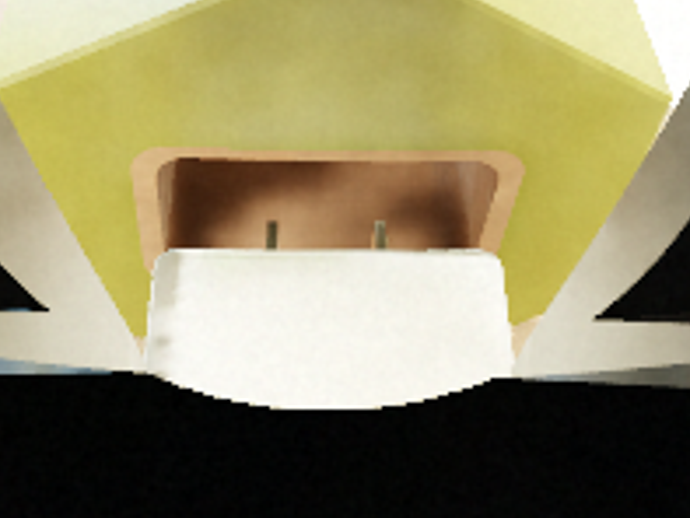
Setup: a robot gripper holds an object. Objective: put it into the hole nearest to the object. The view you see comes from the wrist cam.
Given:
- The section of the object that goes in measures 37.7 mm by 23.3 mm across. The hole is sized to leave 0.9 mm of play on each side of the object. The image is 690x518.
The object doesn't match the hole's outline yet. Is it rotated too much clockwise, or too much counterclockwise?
It's rotated too much counterclockwise.

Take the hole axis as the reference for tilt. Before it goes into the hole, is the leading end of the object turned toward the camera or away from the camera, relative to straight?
toward
